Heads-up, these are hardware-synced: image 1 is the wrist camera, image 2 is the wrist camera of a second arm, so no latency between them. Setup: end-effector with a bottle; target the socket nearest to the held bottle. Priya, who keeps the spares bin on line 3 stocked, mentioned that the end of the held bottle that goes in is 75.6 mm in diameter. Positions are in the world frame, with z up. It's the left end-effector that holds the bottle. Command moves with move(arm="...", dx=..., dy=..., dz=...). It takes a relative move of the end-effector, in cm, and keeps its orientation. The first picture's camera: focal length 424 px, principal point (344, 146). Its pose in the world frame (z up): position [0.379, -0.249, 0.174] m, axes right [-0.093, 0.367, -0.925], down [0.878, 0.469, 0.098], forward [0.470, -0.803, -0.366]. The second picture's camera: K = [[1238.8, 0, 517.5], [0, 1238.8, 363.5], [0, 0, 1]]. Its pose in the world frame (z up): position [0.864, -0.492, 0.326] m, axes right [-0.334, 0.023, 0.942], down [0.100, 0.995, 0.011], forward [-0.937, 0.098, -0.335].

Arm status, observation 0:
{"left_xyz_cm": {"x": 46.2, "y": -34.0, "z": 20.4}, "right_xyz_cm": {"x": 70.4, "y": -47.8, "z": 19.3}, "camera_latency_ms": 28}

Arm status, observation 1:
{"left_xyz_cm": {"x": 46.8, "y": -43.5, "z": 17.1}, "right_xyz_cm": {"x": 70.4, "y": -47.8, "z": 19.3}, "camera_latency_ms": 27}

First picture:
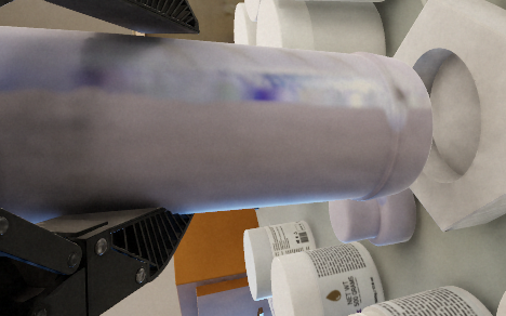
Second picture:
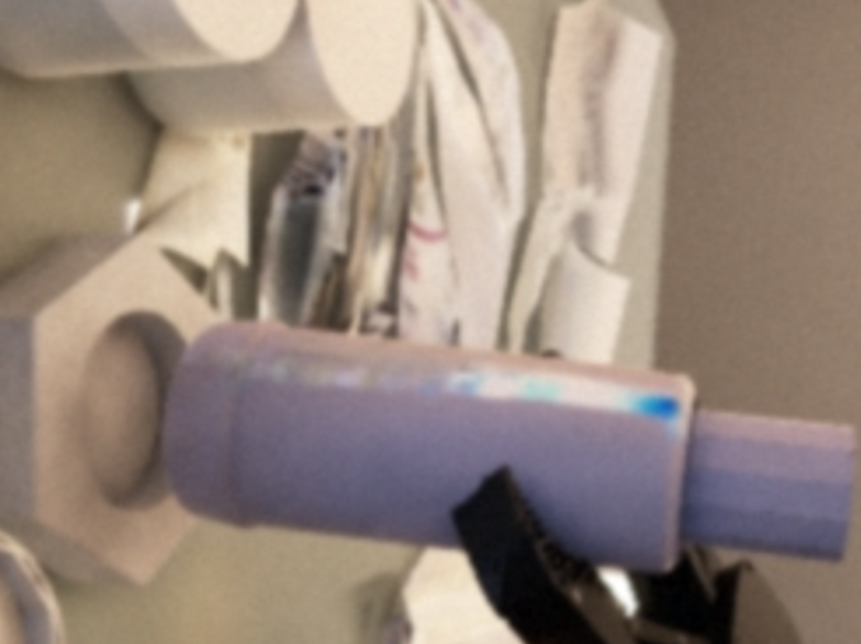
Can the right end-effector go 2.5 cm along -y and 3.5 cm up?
move(arm="right", dx=0.0, dy=-2.5, dz=3.5)
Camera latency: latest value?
27 ms
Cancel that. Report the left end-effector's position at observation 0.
{"x": 46.2, "y": -34.0, "z": 20.4}
